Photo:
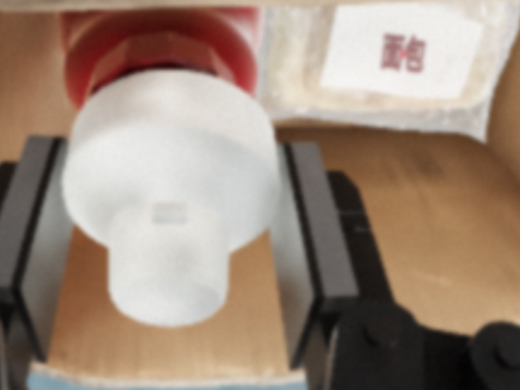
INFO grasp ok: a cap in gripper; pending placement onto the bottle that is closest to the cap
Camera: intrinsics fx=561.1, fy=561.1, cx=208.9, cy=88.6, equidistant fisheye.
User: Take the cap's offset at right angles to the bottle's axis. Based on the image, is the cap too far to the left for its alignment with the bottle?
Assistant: No
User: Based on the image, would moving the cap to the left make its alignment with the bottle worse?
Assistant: No
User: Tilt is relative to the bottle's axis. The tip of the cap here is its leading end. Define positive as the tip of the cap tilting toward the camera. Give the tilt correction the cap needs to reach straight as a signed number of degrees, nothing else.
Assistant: -14
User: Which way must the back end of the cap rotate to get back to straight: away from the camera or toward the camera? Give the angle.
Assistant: Toward the camera, 14°
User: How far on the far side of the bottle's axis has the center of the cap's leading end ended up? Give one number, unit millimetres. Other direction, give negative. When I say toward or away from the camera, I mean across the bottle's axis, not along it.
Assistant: 0
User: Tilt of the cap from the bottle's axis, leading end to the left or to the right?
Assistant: Right
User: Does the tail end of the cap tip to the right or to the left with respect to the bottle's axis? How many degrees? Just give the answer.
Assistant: Left, 4°
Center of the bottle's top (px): [162, 131]
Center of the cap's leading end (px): [173, 147]
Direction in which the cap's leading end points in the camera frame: [-0.02, -0.65, 0.76]
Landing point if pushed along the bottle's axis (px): [172, 131]
